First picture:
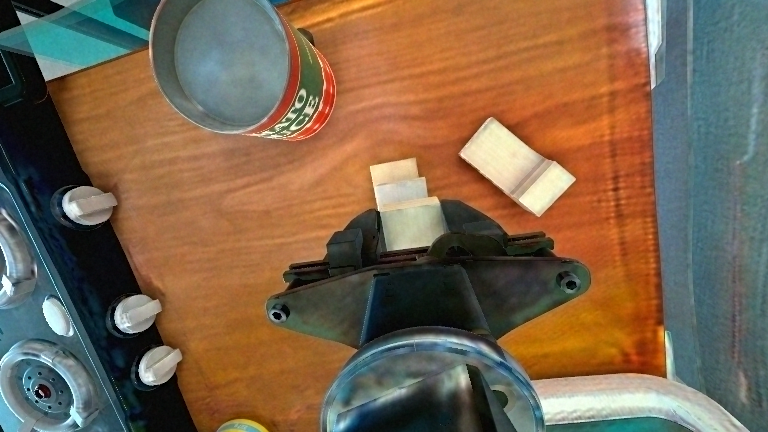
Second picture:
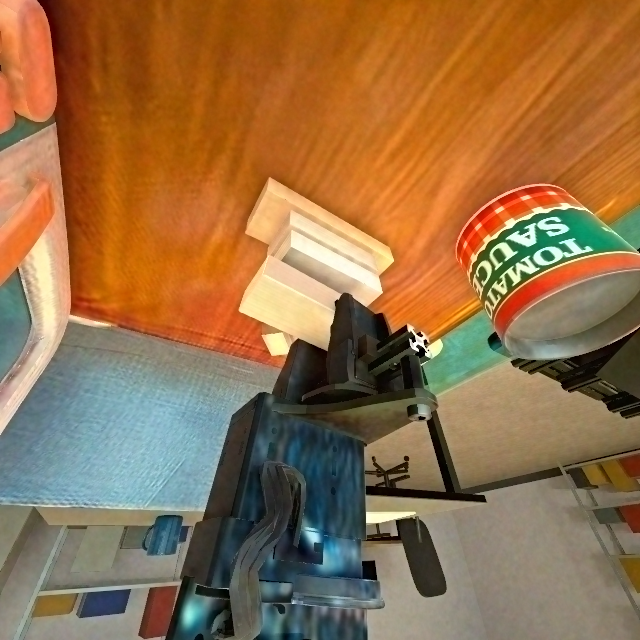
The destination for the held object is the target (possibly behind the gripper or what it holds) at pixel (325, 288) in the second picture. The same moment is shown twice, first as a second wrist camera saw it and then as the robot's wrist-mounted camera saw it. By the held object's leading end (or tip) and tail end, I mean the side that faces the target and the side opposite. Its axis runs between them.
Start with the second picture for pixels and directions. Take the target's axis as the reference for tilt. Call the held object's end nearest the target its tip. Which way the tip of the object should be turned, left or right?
It should be turned to the left.

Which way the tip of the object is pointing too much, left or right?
It points too much to the right.

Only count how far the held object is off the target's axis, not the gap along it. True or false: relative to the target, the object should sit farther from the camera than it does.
True

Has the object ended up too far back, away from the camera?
No

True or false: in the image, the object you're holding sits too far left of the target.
True
